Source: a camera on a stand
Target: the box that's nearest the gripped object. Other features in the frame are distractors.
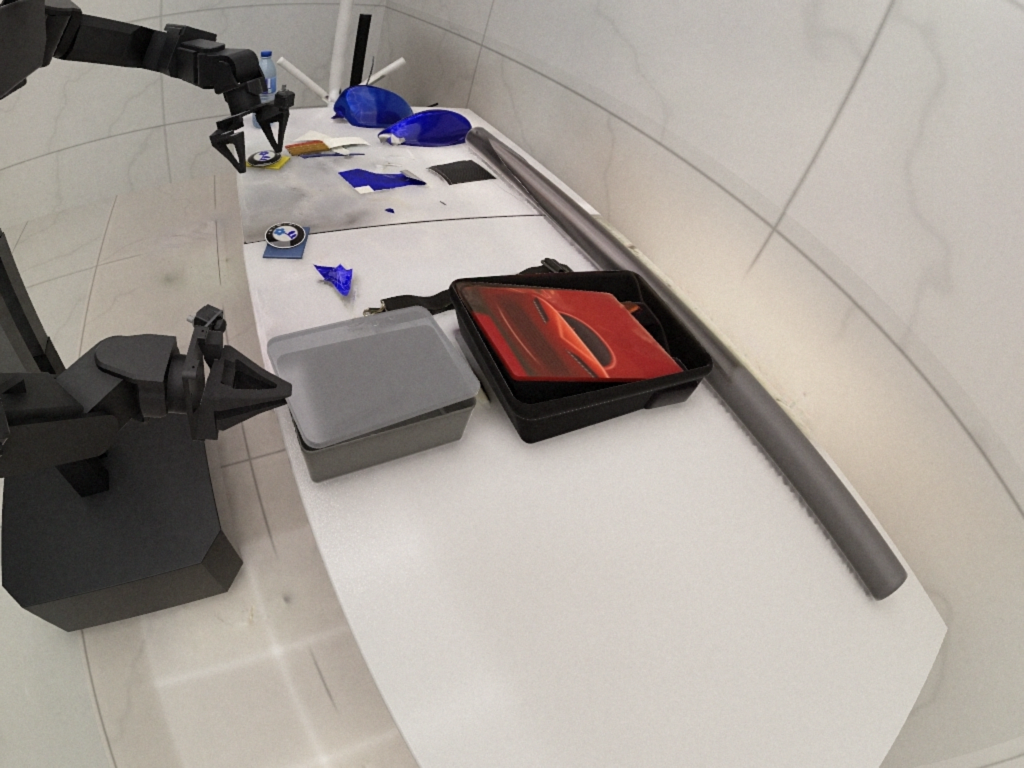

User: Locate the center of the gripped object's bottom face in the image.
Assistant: (372, 369)

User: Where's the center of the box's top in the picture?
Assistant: (373, 380)

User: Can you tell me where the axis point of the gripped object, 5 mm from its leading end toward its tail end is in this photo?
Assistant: (373, 365)

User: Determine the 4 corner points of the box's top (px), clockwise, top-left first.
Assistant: (274, 355), (431, 323), (480, 405), (302, 455)

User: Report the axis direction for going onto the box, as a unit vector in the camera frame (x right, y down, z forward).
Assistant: [-0.25, 0.65, 0.72]

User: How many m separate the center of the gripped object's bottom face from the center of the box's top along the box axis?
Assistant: 0.0200 m

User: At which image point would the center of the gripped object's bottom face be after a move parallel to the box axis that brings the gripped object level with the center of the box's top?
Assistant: (372, 381)

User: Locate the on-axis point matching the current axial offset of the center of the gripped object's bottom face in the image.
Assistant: (374, 368)

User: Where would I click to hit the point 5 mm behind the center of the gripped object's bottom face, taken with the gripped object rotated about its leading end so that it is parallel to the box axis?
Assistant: (373, 365)

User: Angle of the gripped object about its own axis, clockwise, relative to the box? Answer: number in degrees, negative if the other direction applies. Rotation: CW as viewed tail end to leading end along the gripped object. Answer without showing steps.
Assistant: -7

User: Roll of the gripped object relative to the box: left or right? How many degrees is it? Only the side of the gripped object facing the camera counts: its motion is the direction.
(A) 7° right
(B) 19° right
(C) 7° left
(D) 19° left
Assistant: A

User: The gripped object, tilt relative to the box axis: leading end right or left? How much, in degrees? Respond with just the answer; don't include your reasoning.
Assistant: Left, 6°

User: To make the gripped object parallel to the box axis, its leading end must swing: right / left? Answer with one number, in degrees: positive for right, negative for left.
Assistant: 6

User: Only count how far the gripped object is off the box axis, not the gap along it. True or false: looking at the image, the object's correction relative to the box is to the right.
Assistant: True

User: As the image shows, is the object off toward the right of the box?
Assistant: No
